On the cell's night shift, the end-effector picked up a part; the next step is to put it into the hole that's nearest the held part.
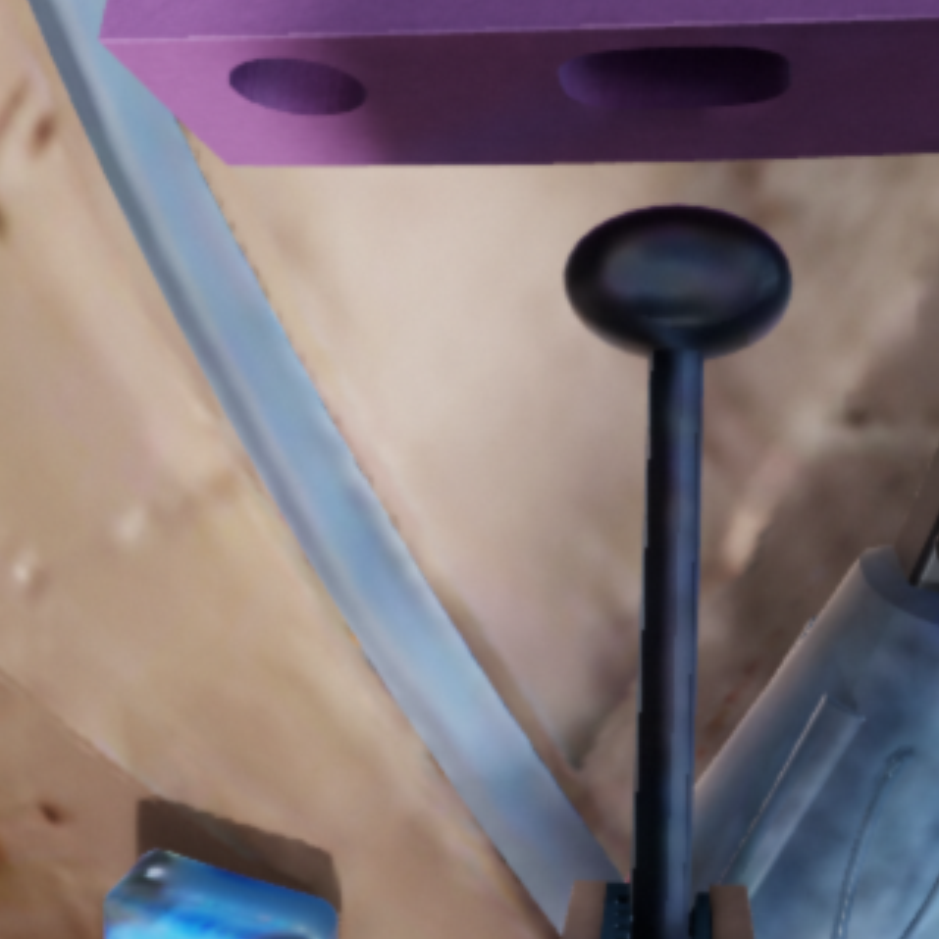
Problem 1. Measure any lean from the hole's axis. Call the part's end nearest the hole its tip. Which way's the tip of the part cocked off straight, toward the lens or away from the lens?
Away

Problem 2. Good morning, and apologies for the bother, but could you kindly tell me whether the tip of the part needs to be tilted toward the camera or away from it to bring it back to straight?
Toward

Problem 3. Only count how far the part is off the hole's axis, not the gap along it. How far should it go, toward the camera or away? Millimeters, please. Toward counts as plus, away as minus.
+13 mm

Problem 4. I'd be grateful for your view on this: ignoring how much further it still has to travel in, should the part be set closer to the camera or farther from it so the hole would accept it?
closer
